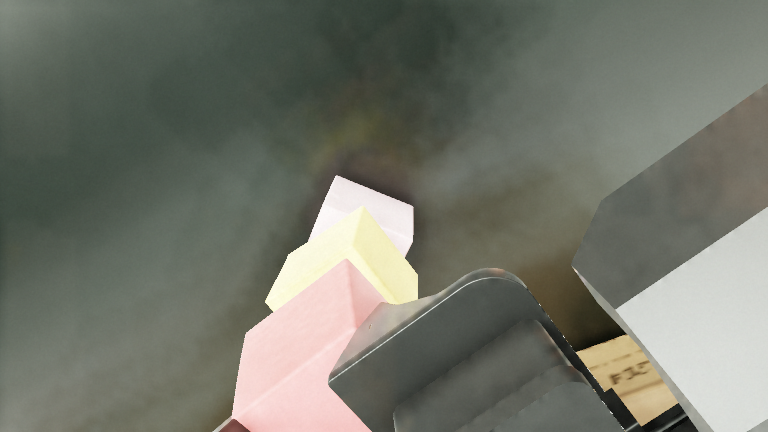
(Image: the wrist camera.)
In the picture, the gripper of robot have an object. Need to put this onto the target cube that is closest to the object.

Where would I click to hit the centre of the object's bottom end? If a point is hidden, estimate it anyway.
[337, 337]

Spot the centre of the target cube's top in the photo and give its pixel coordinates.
[340, 315]

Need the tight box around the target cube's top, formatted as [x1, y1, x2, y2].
[262, 245, 418, 379]

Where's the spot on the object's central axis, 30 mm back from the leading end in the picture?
[344, 409]

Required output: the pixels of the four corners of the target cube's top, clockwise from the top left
[262, 302], [352, 245], [418, 328], [330, 379]

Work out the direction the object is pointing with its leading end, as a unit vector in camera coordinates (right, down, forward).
[-0.12, -0.36, 0.92]

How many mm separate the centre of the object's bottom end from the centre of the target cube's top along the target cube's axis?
19.2 mm

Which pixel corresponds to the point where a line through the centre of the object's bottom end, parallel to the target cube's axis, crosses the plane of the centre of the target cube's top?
[346, 301]

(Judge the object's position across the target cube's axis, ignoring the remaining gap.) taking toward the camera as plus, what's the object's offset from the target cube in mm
+5.3 mm

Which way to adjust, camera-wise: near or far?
Far.

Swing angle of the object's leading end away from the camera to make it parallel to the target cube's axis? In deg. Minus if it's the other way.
-3

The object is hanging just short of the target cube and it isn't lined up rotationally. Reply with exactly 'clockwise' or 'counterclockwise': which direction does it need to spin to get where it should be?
clockwise

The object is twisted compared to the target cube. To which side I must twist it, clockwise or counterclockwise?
Clockwise

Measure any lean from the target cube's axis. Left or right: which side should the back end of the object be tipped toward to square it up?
Left

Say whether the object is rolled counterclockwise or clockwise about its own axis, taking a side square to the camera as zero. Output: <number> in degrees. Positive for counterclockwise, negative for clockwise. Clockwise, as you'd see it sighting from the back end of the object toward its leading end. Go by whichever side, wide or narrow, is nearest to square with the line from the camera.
35
